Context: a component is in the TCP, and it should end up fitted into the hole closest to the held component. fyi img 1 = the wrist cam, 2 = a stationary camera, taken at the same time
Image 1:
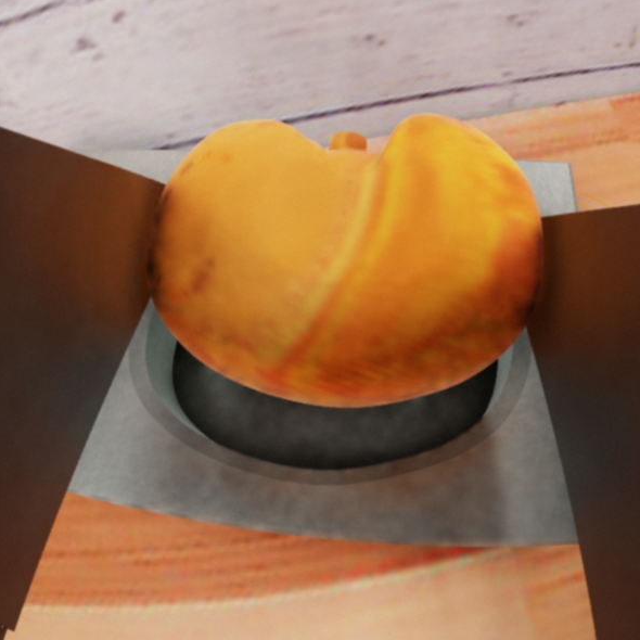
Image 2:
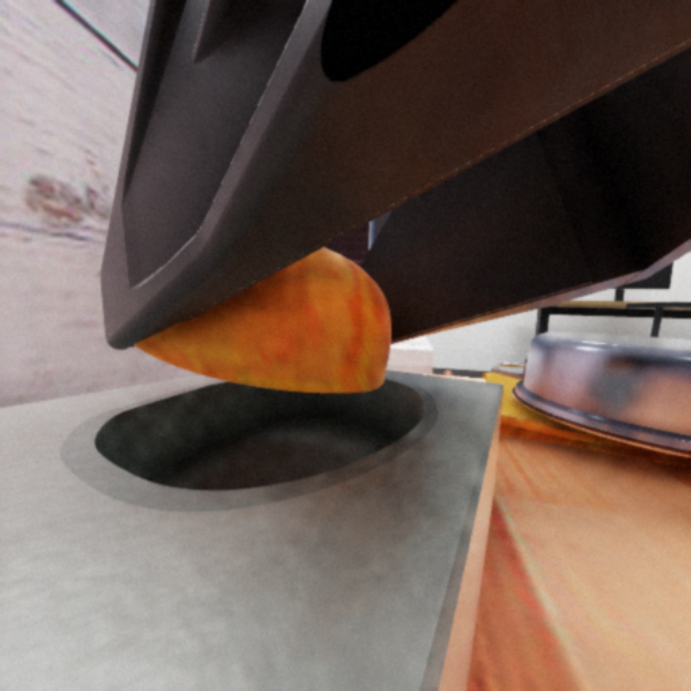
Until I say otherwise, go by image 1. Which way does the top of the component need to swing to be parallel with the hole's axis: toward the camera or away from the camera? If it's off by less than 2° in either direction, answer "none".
away

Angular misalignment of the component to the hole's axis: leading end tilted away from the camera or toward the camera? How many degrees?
away, 15°

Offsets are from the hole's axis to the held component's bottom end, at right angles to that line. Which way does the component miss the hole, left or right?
right

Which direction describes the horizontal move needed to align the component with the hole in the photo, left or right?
Left

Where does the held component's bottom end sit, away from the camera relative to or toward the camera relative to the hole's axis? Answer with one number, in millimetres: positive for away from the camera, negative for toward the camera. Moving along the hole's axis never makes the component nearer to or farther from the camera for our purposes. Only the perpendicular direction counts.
7

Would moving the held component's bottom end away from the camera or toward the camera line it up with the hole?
toward

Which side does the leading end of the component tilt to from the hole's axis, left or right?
left
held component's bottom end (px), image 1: (345, 266)
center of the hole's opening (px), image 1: (325, 326)
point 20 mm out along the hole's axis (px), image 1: (313, 280)
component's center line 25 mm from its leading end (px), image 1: (354, 225)
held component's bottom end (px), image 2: (279, 354)
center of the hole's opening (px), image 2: (297, 400)
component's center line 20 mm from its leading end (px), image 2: (304, 270)
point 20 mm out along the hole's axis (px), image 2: (299, 305)
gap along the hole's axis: 9 mm
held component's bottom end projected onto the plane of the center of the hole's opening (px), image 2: (279, 391)
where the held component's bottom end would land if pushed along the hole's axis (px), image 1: (348, 287)
